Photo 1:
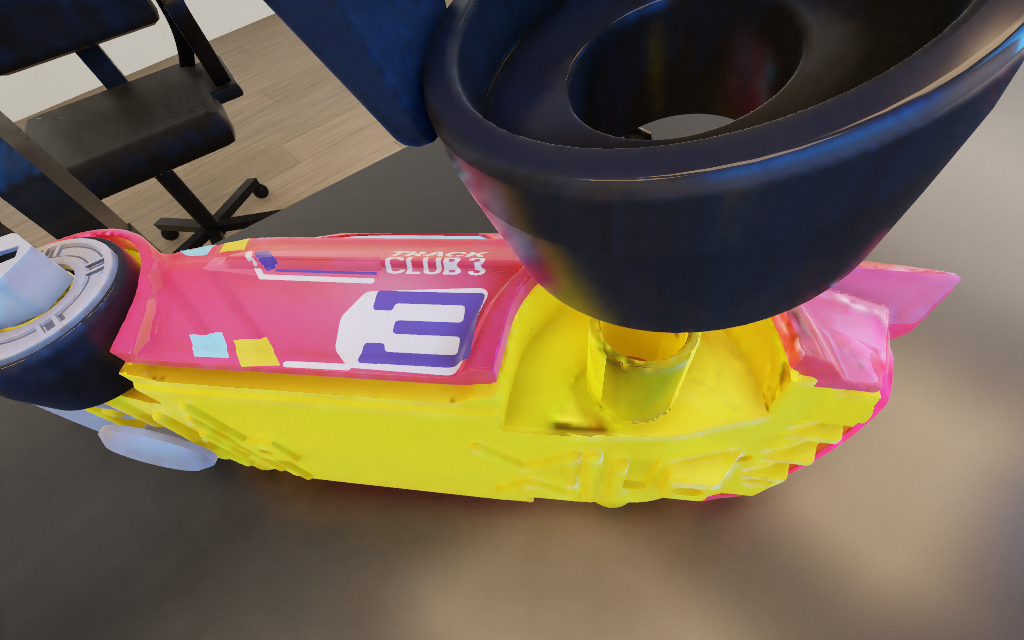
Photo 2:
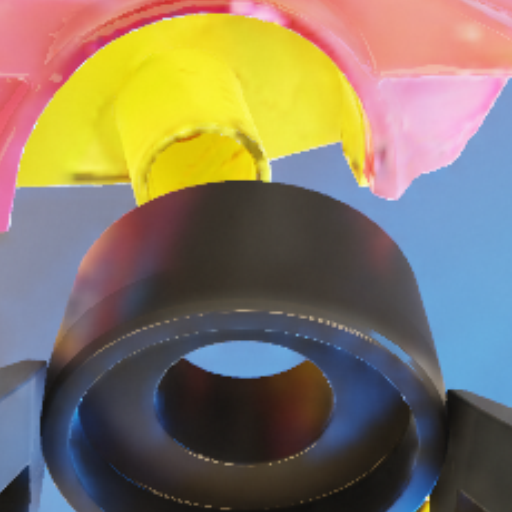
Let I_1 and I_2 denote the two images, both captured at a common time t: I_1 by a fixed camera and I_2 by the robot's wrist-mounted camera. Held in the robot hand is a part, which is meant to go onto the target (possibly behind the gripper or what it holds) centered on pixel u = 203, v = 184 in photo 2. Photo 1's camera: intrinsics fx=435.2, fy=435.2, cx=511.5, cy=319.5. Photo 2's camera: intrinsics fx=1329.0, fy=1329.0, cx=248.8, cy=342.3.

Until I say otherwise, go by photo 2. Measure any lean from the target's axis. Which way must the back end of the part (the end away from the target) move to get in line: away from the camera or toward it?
Toward it
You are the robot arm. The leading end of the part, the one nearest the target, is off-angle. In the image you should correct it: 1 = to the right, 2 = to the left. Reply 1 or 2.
2
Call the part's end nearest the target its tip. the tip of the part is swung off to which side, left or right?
right
